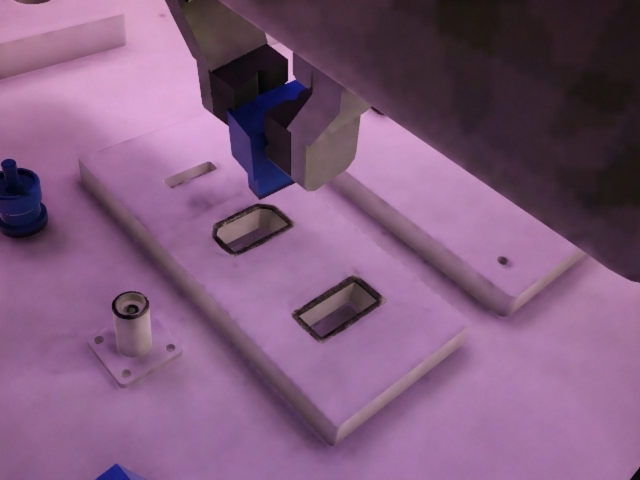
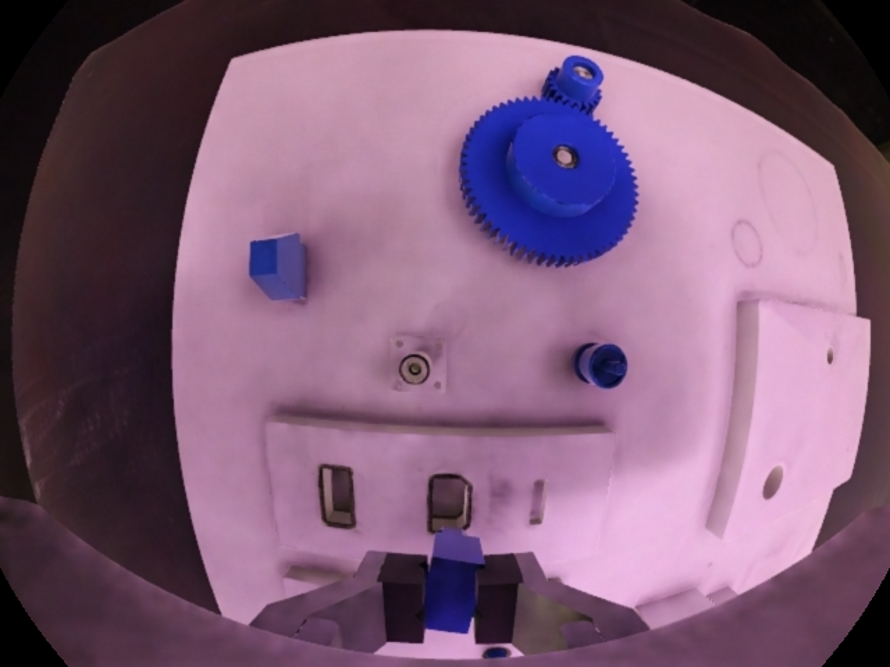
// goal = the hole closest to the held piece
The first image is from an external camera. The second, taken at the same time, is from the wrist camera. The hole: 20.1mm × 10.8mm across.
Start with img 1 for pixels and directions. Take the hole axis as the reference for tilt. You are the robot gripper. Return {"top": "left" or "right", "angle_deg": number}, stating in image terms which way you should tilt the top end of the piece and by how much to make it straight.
{"top": "right", "angle_deg": 6.2}
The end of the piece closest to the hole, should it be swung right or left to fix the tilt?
It should be swung left.
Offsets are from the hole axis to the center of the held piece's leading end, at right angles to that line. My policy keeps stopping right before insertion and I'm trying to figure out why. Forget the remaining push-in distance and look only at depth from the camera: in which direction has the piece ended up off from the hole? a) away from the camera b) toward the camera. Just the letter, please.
a
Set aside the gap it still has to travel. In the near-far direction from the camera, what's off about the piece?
It's too far from the camera.
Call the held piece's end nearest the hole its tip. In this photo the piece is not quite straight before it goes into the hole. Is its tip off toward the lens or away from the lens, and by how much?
Away from the lens, 8.4°
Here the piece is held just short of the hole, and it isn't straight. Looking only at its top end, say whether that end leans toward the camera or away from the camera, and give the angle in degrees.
Toward the camera, 8.4°
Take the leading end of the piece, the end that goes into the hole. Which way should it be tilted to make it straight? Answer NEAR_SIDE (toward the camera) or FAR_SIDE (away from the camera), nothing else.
NEAR_SIDE
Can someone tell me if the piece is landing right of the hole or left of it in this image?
It's landing right of it.
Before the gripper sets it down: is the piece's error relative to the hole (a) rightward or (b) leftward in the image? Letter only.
a
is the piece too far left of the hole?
no
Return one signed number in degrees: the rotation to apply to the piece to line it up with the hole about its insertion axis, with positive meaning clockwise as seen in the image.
-7.3
